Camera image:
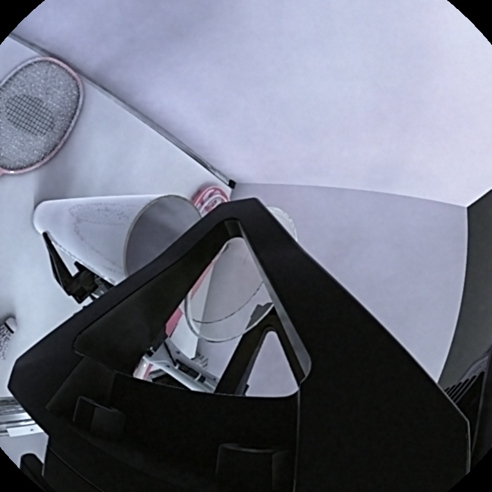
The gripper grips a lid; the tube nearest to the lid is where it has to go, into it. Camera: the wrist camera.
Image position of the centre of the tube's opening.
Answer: [172, 252]
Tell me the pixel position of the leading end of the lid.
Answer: [232, 268]
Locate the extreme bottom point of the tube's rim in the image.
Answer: [161, 305]
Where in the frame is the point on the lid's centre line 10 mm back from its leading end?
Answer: [247, 278]
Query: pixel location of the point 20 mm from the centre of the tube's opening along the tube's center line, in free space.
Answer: [198, 258]
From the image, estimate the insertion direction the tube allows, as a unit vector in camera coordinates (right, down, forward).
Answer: [-0.88, -0.15, 0.46]
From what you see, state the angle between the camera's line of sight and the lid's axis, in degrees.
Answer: 51.2
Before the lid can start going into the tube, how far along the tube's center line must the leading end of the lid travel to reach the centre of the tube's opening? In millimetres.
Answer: 40.3 mm
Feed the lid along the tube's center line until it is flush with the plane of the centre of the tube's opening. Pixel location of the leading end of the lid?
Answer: [172, 253]
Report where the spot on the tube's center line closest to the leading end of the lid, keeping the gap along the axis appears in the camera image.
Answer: [231, 266]
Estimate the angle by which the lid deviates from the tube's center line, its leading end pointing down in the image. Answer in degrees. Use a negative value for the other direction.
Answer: -15.6
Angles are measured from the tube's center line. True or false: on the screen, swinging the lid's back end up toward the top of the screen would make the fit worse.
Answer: False
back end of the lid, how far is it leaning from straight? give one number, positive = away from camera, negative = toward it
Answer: -10.9°
